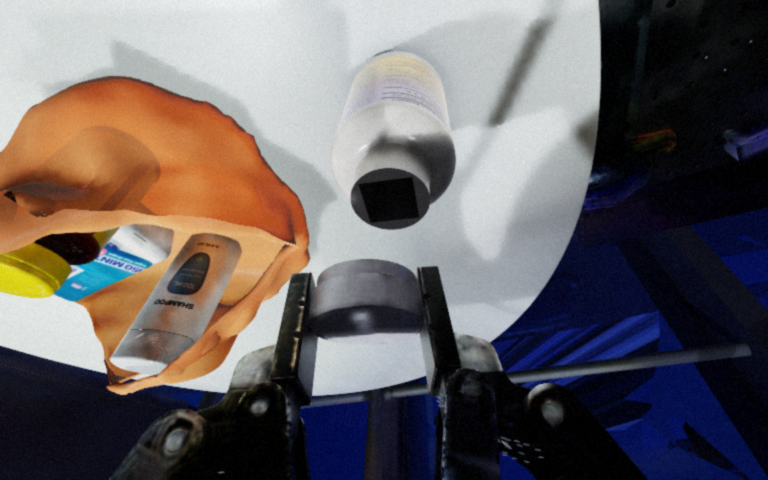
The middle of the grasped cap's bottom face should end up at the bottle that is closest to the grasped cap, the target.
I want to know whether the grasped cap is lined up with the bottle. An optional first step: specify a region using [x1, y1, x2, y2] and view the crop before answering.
[260, 120, 490, 350]
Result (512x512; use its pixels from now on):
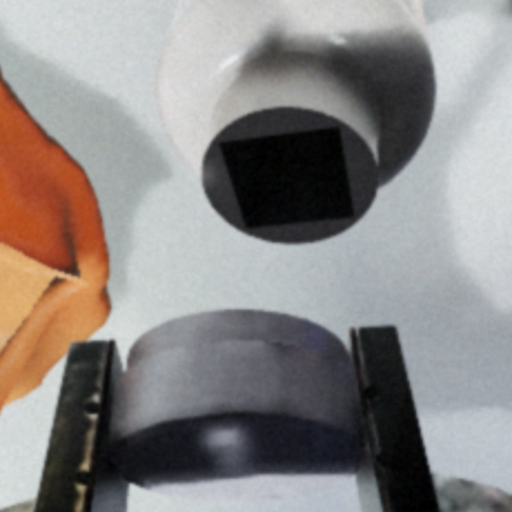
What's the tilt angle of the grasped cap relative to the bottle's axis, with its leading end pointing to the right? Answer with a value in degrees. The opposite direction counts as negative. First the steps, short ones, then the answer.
Leading end at (239, 366)
10 mm back along its center line: (238, 423)
If it were straight, that would be at (233, 419)
The difference has a component of 6.1 px to the right
At about 6.42 px/mm, that's 6.1 / 6.42 = 1.0 mm
Its tail end leans asin(1.0 / 10) = 6° that way, so its leading end points to the left
Answer: -6
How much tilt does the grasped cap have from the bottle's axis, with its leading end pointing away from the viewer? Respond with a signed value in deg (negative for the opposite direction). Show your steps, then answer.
If it were straight, the grasped cap would be seen about 56° from end-on
It's seen about 64° from end-on
Its tail end leans 64 - 56 = 8° away from the viewer, so its leading end points toward the viewer
Answer: -8
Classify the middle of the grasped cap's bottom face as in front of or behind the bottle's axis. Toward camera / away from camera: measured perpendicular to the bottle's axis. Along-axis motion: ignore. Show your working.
Leading end at (239, 366), bottle at (289, 182)
Gap along the axis ≈ 30.8 mm
Pushed straight on, it lands at (254, 234)
Its miss has a component of 55.8 px away from the viewer
Scale that way ≈ 3.93 px/mm
Offset = 55.8 / 3.93 = 14.2 mm
Answer: behind
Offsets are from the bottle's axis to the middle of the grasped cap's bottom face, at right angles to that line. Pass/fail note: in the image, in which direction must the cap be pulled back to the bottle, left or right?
Right
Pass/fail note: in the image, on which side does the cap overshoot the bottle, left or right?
Left
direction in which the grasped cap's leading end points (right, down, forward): [-0.03, -0.82, 0.57]
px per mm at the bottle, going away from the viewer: 4.3
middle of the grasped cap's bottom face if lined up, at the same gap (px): (280, 315)
